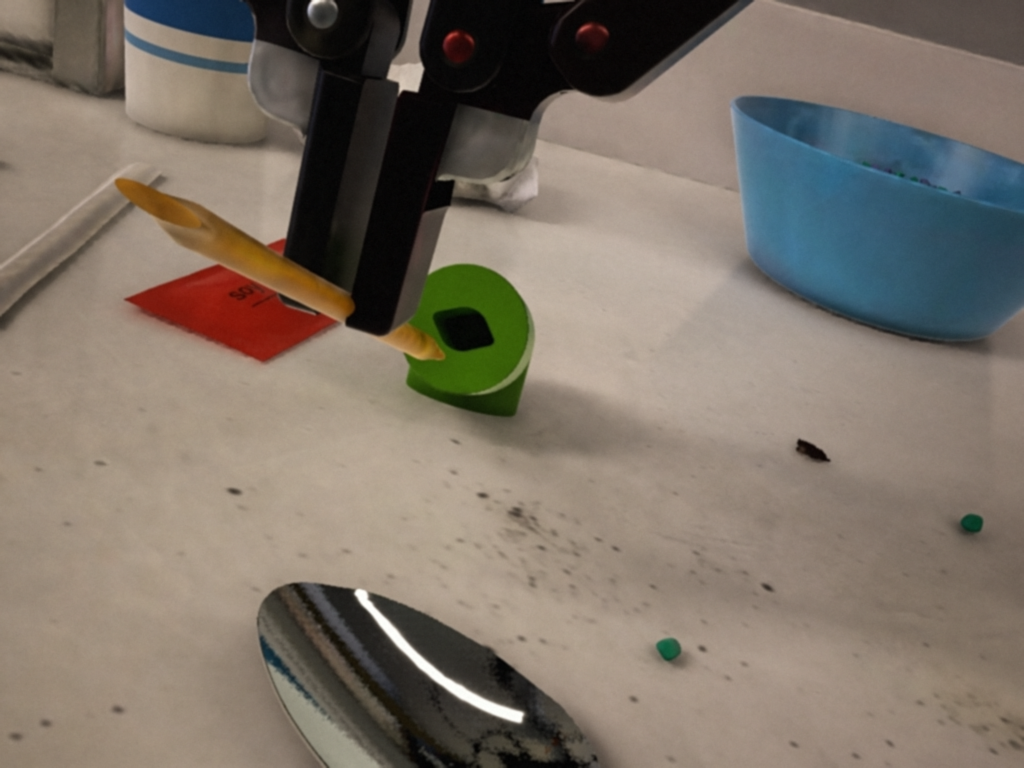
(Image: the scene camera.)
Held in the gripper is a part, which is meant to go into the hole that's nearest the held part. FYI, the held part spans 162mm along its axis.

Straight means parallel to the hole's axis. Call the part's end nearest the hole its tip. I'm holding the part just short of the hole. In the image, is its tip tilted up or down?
Down

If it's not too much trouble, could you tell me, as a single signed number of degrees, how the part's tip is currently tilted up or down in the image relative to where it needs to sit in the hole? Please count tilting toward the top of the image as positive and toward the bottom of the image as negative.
-2°

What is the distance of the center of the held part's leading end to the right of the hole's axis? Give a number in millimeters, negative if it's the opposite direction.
-7

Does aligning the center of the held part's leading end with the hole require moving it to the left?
No

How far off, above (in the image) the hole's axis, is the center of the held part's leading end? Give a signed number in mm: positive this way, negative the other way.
-6

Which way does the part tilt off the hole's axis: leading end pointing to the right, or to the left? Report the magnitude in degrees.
0°

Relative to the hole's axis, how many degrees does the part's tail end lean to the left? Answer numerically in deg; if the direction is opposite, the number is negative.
0
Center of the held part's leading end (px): (428, 349)
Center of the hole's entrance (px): (463, 328)
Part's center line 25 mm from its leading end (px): (410, 340)
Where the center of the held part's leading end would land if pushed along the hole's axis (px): (436, 351)
